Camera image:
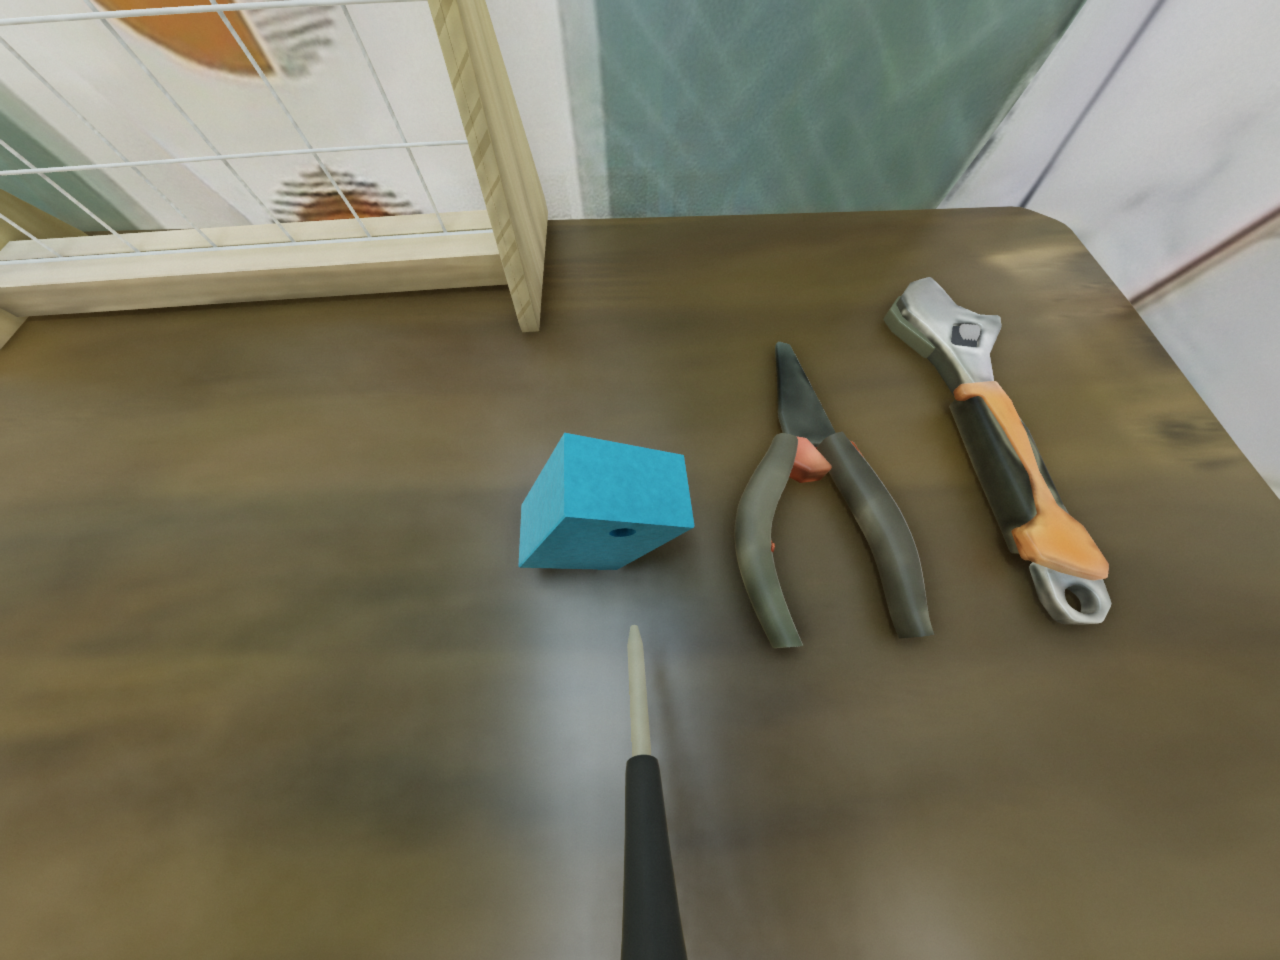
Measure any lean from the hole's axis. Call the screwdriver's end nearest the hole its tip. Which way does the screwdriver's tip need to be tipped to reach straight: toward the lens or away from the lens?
Toward the lens, by 26°.

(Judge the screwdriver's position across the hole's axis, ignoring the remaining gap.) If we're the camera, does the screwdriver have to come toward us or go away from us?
toward us

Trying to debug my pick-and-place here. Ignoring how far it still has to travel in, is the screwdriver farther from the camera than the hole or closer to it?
Farther

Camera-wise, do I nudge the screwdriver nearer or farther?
nearer

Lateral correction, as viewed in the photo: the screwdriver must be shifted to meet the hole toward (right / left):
Left

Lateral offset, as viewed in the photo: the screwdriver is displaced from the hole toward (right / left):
Right

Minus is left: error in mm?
1.6 mm
